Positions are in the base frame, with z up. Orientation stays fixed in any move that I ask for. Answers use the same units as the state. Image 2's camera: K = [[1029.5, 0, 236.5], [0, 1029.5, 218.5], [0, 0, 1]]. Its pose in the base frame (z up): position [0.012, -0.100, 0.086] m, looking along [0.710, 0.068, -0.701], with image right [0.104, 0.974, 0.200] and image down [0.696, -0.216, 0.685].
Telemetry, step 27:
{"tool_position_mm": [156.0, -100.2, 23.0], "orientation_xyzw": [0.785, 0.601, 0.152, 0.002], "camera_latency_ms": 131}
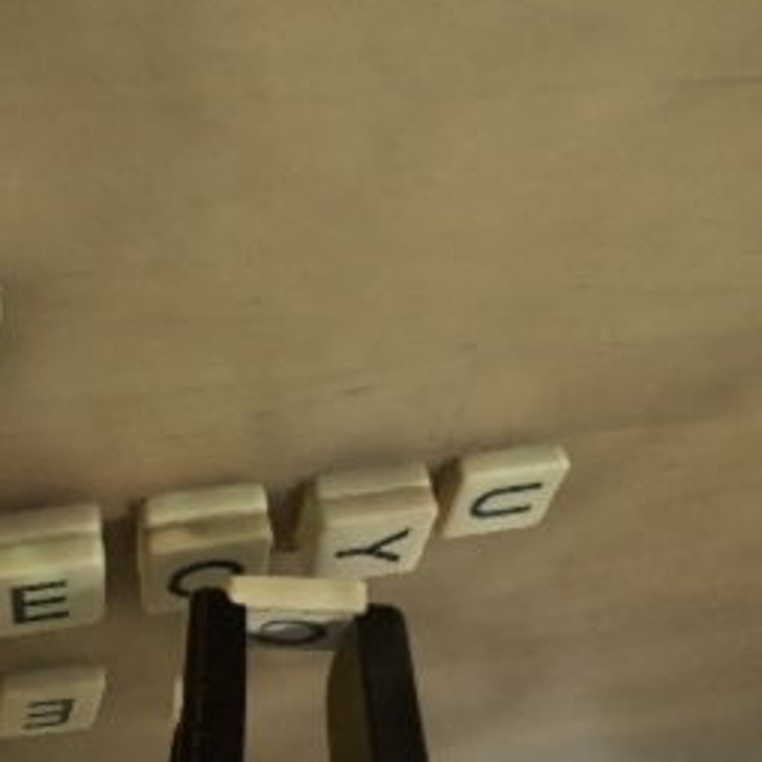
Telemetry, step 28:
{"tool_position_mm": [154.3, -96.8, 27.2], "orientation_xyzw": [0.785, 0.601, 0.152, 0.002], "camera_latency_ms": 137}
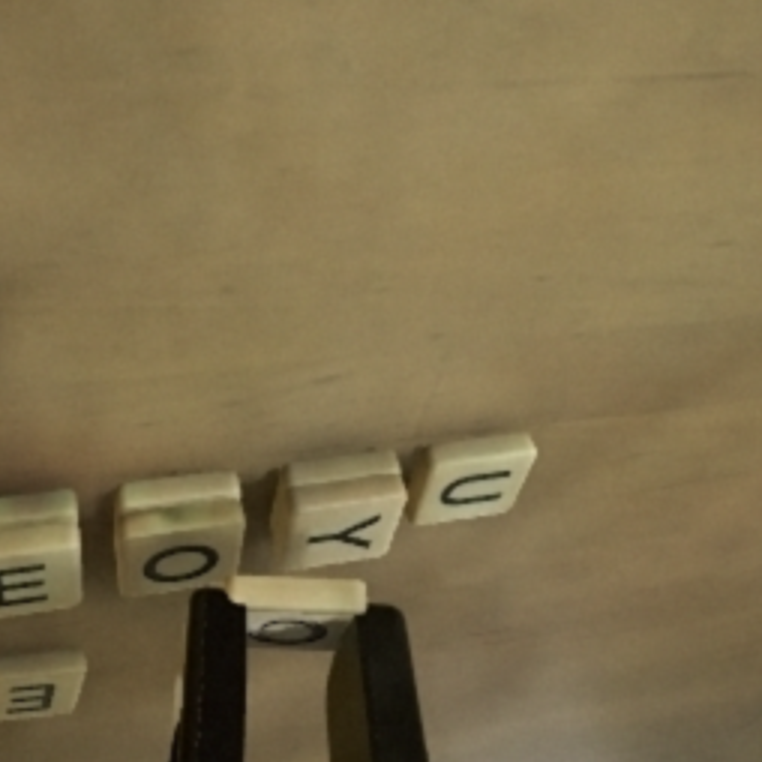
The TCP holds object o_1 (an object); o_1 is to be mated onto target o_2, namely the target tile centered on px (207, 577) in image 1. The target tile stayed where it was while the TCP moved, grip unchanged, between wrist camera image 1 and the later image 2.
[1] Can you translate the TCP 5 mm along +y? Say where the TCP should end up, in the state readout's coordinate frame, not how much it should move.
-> [154.3, -91.8, 27.2]
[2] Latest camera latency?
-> 137 ms
